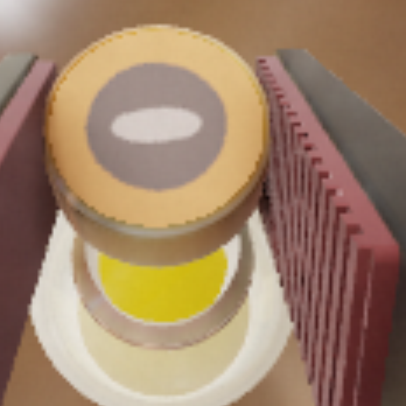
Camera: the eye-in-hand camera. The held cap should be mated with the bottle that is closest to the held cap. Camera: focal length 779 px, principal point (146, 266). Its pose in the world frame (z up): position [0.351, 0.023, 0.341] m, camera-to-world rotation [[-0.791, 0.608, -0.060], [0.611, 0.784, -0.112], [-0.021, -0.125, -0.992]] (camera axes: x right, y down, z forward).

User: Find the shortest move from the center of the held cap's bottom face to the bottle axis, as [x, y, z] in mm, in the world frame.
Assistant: [5.6, 8.4, 0.0]

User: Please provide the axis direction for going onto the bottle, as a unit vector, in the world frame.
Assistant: [0.00, 0.00, -1.00]

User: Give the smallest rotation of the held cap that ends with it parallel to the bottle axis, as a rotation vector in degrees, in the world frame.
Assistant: [-7, 5, 0]

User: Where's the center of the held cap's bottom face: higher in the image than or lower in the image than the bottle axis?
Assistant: Higher

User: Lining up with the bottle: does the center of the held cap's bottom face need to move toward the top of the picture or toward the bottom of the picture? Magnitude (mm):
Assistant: Down, 10.1 mm

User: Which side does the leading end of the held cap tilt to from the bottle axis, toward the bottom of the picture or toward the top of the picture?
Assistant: Down

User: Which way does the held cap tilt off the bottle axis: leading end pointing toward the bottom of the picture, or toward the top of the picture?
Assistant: Down

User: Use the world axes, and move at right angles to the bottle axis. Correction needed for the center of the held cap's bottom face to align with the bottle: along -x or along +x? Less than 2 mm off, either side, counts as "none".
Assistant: +x

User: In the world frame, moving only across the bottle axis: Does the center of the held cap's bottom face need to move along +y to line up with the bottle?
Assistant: Yes

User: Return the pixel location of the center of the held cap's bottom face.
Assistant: (157, 165)

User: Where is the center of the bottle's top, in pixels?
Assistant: (162, 254)

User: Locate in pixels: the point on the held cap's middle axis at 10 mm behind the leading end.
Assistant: (156, 136)

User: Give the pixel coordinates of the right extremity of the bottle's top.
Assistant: (254, 254)

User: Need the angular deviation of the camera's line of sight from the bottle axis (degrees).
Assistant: 8.0°

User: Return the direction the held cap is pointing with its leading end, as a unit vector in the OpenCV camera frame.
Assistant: [0.03, 0.28, 0.96]

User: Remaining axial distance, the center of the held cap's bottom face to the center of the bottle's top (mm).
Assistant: Hard to tell when looking along the axis: roughly 14 to 29 mm. A side view would help.

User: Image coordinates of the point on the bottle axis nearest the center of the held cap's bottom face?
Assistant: (162, 230)

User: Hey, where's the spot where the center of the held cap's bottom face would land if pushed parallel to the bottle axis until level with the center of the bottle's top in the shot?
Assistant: (158, 200)
